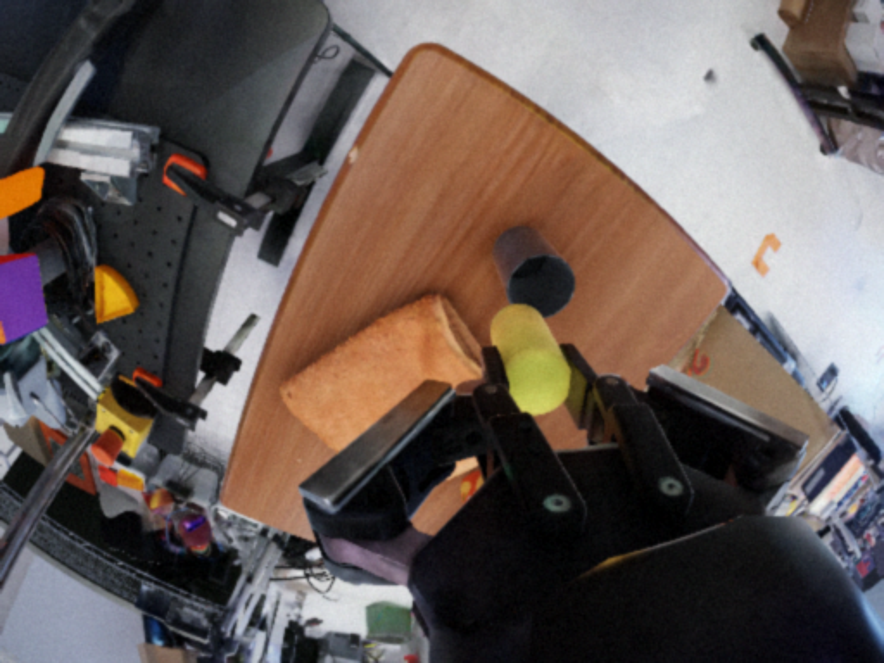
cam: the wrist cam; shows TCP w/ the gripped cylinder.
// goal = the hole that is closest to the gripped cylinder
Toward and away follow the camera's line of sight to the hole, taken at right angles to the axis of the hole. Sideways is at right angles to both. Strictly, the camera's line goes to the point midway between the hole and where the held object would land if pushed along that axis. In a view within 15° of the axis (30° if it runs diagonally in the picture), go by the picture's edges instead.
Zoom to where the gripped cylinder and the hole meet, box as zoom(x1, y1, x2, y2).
zoom(370, 220, 640, 490)
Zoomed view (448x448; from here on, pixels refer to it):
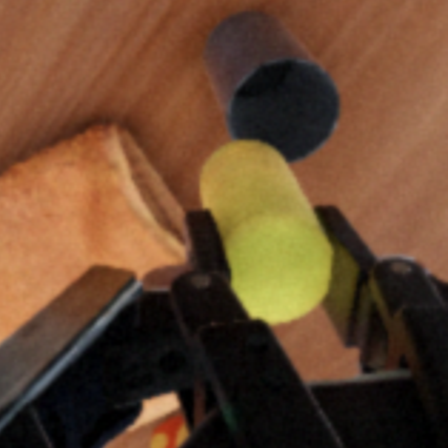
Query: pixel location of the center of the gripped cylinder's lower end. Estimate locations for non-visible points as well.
(245, 183)
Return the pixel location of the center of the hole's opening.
(284, 113)
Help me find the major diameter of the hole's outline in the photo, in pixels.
111
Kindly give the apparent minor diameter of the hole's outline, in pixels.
98
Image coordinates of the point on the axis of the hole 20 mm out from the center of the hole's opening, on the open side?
(299, 138)
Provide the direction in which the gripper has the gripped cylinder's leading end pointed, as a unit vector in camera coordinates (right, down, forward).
[0.05, -0.37, 0.93]
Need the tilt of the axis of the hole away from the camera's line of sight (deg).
29.7
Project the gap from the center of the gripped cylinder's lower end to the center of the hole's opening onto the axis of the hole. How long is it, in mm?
34.4 mm
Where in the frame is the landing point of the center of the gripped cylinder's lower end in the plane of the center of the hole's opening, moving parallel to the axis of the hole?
(226, 134)
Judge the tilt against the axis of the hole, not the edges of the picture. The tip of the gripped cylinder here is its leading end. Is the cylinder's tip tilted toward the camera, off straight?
No.
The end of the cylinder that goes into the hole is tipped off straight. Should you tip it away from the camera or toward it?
toward
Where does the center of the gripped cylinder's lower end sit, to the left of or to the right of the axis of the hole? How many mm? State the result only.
22.7 mm left
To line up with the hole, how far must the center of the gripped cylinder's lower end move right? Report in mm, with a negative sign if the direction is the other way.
+22.7
